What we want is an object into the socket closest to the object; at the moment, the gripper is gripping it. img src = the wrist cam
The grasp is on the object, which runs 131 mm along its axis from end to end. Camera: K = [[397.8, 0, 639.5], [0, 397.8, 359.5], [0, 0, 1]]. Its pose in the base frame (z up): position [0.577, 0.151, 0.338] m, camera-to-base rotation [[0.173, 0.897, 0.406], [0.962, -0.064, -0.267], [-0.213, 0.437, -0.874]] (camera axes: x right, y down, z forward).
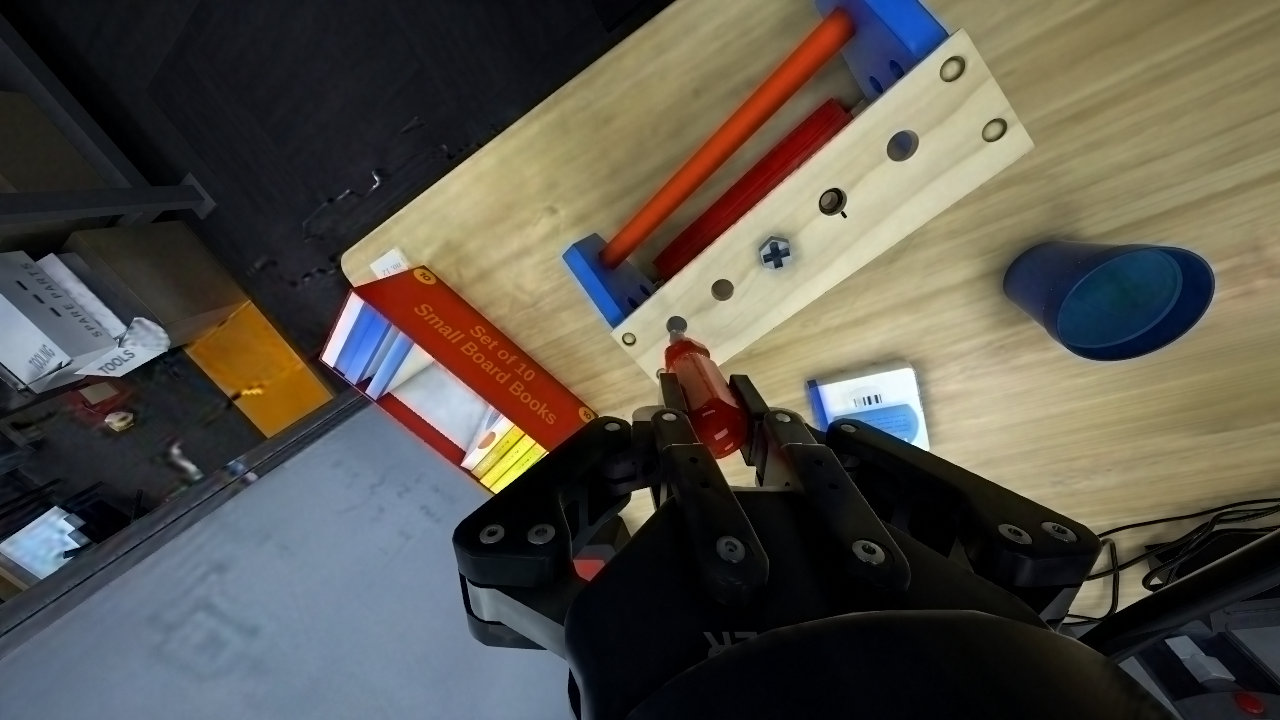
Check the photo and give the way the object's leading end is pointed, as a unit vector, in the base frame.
[0.07, -0.26, -0.96]
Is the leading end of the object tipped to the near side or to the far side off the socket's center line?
Far side
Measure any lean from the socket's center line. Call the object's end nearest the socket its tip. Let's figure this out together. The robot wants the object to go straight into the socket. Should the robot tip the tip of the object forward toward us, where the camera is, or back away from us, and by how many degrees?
Forward toward us, 10 degrees.
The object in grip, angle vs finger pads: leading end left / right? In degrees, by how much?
1 degree left
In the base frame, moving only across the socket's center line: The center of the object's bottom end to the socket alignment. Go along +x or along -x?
+x
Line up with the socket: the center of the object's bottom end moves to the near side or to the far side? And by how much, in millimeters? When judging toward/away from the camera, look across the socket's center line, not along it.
2.6 mm to the far side
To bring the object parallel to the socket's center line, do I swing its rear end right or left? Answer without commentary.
Left
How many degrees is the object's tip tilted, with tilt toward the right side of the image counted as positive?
-12°
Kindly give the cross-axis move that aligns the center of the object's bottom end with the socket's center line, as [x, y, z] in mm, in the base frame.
[2.3, -1.2, 0.0]
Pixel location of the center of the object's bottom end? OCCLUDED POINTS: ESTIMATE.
[674, 332]
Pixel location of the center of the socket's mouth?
[676, 325]
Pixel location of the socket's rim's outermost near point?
[680, 316]
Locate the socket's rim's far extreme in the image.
[673, 334]
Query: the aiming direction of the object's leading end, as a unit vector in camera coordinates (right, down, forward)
[-0.03, -0.34, 0.94]
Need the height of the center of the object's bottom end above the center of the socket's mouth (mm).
18.1
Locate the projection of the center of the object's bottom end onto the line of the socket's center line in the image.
[673, 335]
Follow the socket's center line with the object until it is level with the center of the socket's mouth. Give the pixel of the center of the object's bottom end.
[678, 322]
